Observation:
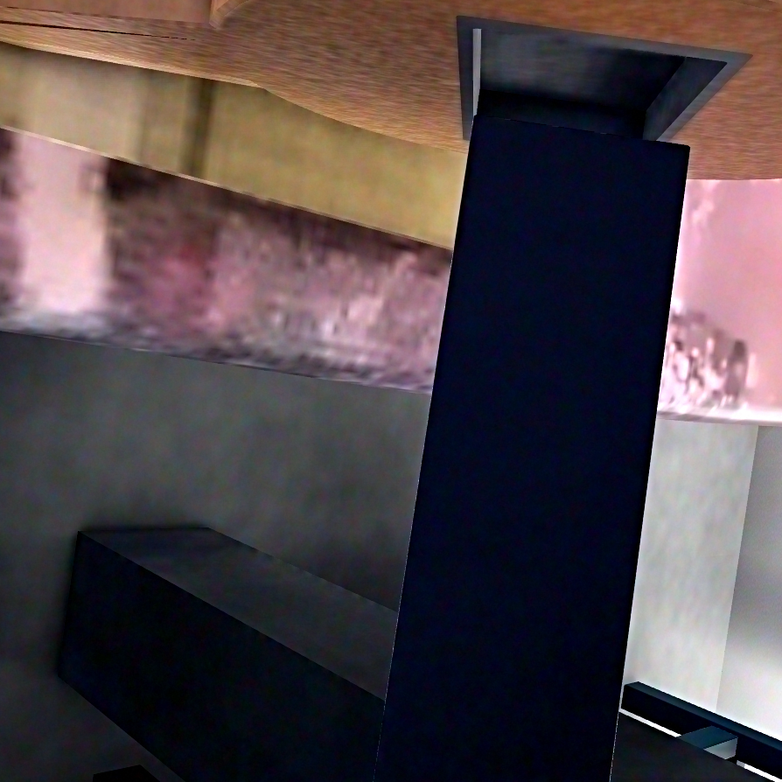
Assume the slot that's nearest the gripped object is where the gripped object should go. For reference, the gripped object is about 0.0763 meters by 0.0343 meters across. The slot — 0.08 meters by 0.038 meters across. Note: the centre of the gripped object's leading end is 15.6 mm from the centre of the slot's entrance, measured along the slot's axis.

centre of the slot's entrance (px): (573, 107)
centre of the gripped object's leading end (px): (557, 194)
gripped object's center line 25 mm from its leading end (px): (539, 320)
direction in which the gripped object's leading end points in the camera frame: [0.15, -0.98, 0.10]
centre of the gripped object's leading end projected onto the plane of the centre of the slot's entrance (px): (568, 114)

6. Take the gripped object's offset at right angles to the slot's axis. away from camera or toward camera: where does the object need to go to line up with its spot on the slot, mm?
toward camera, 6.1 mm

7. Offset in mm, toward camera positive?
-6.1 mm

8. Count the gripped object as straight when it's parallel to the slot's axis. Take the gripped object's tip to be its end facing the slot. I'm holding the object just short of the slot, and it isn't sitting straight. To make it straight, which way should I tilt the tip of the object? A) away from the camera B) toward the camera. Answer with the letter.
B

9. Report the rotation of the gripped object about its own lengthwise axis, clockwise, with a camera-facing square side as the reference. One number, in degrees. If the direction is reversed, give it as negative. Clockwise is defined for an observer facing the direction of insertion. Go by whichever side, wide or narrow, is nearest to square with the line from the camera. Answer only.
+4
